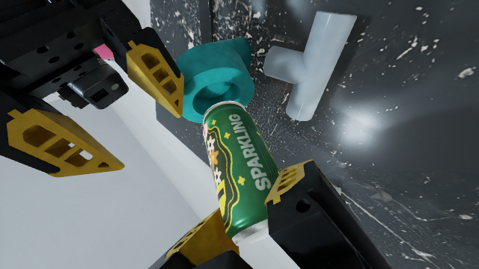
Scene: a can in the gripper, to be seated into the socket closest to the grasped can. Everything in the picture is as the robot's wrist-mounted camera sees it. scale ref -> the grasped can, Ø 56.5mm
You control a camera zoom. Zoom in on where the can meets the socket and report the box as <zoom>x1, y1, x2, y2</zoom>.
<zoom>90, 29, 330, 269</zoom>
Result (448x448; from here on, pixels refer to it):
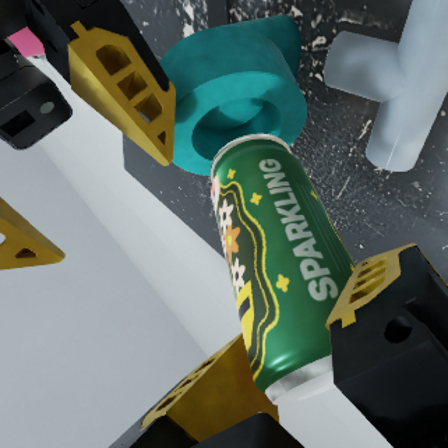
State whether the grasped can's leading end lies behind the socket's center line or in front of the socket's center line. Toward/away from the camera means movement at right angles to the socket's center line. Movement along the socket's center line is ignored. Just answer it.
Behind
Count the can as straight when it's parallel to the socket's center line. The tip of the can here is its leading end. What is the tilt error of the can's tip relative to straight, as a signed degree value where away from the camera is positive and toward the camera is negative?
+13.5°
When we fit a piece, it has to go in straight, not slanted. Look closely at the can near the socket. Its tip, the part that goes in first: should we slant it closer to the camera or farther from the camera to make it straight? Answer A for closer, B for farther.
A
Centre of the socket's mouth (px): (239,134)
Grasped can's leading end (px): (252,168)
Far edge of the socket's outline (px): (248,158)
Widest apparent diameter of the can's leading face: 84 px
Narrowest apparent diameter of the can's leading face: 60 px
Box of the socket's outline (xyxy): [191, 98, 283, 162]
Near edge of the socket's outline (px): (227,101)
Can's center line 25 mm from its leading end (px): (263,197)
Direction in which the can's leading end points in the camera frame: [-0.30, -0.72, 0.62]
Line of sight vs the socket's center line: 51.7 degrees
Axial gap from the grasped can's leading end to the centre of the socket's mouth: 24.5 mm
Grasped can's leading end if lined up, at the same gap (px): (250,164)
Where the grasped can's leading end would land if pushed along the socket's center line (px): (241,138)
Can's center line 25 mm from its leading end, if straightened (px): (264,202)
